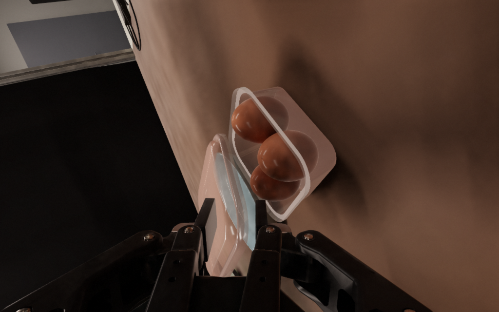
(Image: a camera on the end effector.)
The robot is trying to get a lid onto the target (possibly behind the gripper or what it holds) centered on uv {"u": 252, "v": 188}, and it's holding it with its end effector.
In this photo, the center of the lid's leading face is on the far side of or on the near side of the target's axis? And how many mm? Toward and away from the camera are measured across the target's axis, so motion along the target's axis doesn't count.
Hard to tell from this view: probably between 5 mm to the near side and 7 mm to the far side. A closer look or another angle would help.

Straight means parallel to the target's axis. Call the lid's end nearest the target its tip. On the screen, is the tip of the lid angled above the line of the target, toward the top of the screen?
No

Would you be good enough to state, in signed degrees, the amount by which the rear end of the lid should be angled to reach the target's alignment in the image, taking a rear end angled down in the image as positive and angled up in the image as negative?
+22°

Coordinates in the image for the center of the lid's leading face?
(222, 206)

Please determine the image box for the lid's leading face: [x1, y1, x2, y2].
[206, 122, 254, 291]

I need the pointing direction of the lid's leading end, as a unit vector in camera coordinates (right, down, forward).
[0.93, 0.02, 0.36]

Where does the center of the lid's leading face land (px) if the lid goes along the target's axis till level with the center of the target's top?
(252, 191)

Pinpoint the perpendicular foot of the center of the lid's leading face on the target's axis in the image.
(221, 203)
